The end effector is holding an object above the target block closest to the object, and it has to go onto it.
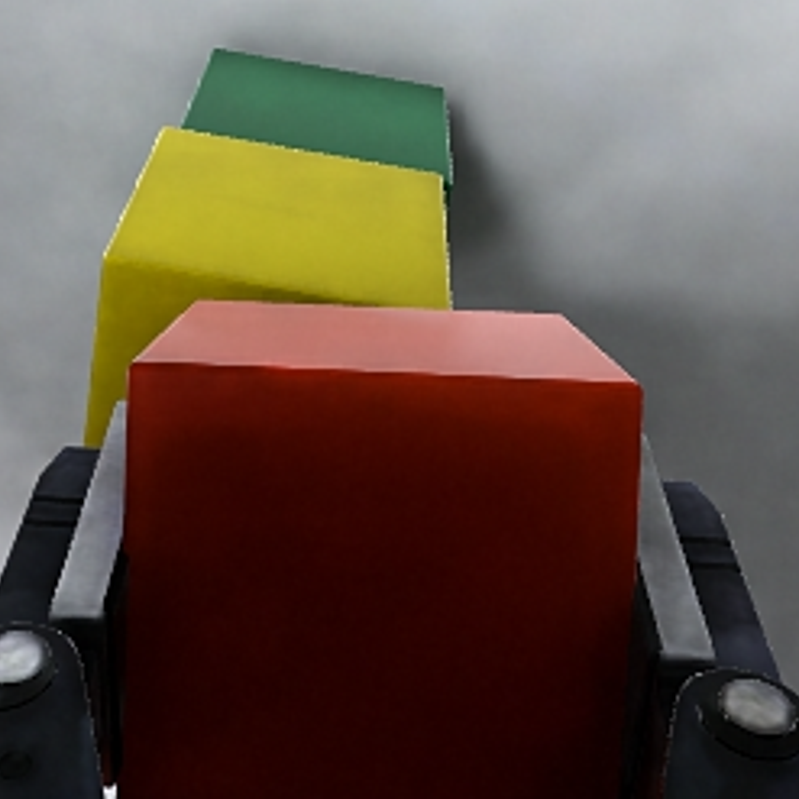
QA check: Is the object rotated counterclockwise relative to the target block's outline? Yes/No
Yes
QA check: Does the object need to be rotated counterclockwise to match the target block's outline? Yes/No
No
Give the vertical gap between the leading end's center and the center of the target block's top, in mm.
15 mm
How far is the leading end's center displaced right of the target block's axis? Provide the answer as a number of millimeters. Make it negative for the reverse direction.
17
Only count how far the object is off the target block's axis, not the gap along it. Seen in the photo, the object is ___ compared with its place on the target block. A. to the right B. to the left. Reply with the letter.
A
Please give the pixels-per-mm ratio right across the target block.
6.8
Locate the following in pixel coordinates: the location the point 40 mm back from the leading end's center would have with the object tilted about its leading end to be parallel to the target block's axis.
(361, 729)
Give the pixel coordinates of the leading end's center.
(371, 489)
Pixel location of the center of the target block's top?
(252, 432)
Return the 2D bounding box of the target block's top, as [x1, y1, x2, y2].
[71, 255, 455, 591]
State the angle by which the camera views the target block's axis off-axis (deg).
36.1°
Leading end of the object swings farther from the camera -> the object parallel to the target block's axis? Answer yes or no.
No
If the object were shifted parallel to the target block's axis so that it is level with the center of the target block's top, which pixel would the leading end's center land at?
(373, 425)
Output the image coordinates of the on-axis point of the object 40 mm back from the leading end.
(373, 595)
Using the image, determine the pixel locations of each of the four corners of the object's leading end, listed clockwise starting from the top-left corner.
(193, 298), (564, 313), (549, 681), (182, 660)
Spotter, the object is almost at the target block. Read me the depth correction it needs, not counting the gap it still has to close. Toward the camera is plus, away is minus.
-4 mm
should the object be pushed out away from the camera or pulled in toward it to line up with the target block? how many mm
pushed out away from the camera, 4 mm
